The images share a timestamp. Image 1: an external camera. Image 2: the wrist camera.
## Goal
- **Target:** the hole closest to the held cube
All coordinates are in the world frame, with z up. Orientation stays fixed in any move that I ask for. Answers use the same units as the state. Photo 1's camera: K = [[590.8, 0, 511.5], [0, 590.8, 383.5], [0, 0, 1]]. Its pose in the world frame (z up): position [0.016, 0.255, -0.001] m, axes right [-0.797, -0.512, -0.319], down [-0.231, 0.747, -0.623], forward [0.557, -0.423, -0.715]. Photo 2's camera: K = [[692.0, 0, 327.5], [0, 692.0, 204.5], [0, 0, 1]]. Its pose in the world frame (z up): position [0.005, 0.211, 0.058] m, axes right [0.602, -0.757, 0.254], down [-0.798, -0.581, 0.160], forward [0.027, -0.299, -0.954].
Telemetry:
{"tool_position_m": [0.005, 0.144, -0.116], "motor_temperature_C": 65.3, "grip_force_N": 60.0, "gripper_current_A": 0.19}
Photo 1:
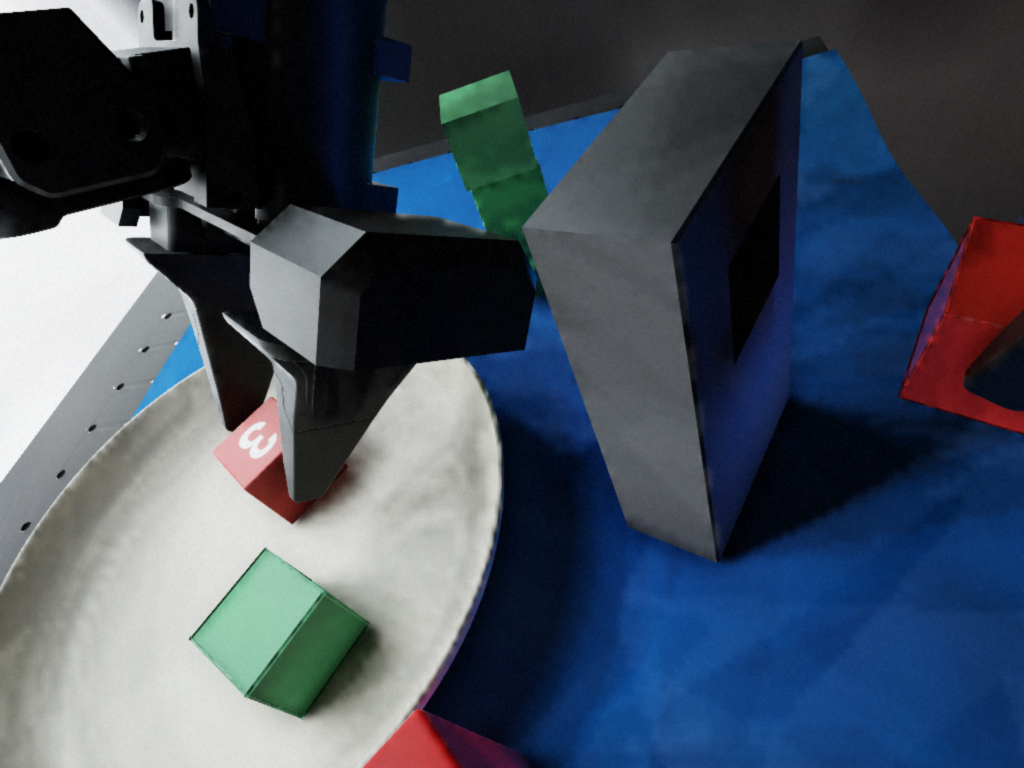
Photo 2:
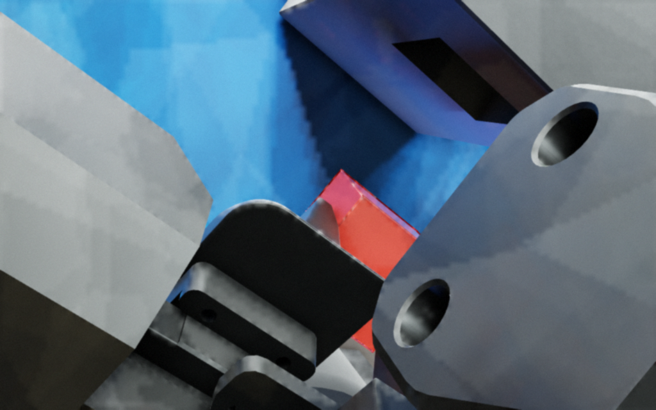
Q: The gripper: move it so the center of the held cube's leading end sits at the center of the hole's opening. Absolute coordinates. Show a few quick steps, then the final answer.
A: Now at [0.005, 0.144, -0.116]
Move by [0.033, 0.014, 0.017]
x: 0.005 + 0.033 = 0.038
y: 0.144 + 0.014 = 0.158
z: -0.116 + 0.017 = -0.099
Answer: [0.038, 0.158, -0.099]
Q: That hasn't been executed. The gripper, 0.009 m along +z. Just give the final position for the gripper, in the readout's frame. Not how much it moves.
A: [0.005, 0.144, -0.107]
